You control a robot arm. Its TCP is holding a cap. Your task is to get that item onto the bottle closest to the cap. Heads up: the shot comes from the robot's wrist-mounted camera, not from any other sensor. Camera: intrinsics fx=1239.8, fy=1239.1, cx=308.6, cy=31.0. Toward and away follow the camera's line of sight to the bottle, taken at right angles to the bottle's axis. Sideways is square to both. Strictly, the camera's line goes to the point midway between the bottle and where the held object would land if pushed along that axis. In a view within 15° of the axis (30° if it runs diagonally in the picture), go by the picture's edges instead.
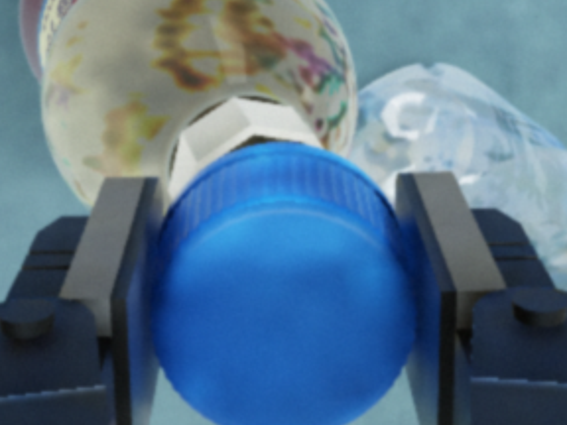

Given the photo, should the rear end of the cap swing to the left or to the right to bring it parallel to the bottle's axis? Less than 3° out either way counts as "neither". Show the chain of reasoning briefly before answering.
Leading end at (280, 259)
10 mm back along its center line: (282, 294)
If it were straight, that would be at (299, 293)
The difference has a component of 15.5 px to the left
At about 8.68 px/mm, that's 15.5 / 8.68 = 1.8 mm
Its rear end leans asin(1.8 / 10) = 10° that way, so its leading end points to the right
Answer: Right

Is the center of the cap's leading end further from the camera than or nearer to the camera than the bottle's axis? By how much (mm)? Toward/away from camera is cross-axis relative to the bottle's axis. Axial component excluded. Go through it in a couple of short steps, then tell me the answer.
Leading end at (280, 259), bottle at (265, 204)
Gap along the axis ≈ 30.7 mm
Pushed straight on, it lands at (233, 175)
Its miss has a component of 41.0 px nearer to the camera
Scale that way ≈ 6.22 px/mm
Offset = 41.0 / 6.22 = 6.6 mm
Answer: 6.6 mm nearer

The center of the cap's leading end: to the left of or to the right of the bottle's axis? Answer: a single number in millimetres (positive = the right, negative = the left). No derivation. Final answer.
-2.0

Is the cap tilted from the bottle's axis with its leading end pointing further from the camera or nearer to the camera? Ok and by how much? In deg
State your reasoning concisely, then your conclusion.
Leading end at (280, 259)
10 mm back along its center line: (282, 294)
If it were straight, that would be at (299, 293)
The difference has a component of 7.2 px nearer to the camera
At about 7.69 px/mm, that's 7.2 / 7.69 = 0.9 mm
Its rear end leans asin(0.9 / 10) = 5° that way, so its leading end points further from the camera
Answer: 5° further
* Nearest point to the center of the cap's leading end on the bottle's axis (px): (318, 291)
